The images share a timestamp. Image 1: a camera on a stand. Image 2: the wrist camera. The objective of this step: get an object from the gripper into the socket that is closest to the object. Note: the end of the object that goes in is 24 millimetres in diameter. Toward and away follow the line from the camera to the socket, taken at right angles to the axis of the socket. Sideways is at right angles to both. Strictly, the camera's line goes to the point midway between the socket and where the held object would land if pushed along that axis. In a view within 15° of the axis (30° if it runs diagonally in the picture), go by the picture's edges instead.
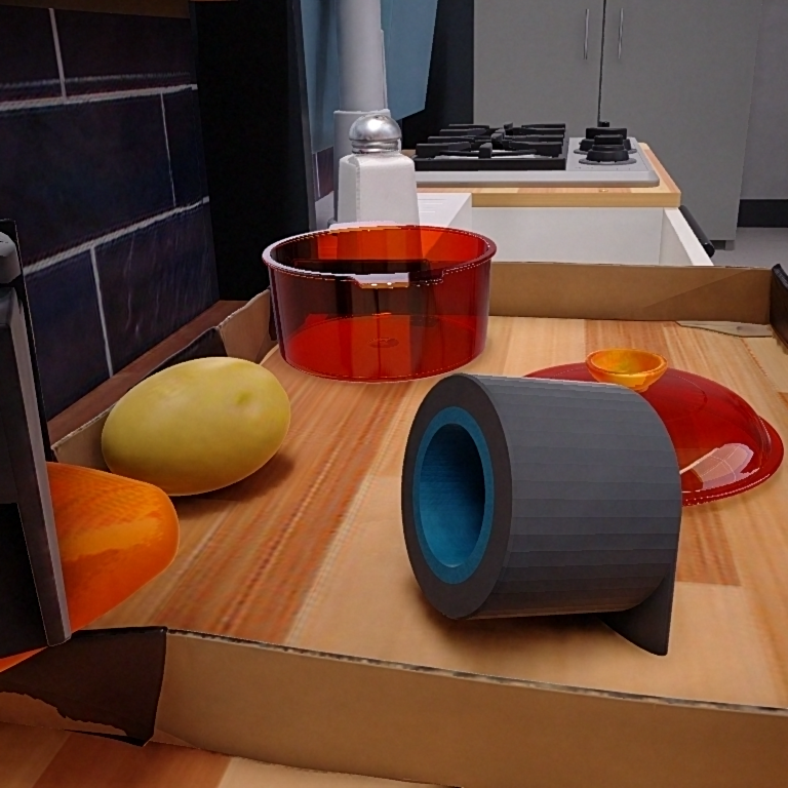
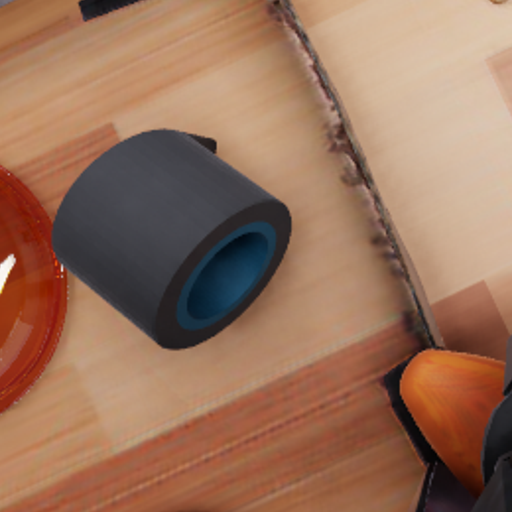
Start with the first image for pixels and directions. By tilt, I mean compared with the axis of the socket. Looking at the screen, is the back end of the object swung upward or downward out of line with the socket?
downward
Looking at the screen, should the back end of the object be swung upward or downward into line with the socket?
upward
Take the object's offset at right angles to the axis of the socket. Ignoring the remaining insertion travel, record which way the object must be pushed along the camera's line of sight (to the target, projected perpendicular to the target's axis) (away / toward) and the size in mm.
Away, 6.4 mm
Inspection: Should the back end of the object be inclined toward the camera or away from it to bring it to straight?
The back end should be inclined 6° toward the camera.
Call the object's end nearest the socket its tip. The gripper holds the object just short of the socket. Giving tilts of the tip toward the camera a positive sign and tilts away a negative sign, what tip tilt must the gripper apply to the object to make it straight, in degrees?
-6°
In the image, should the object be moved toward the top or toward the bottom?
Top
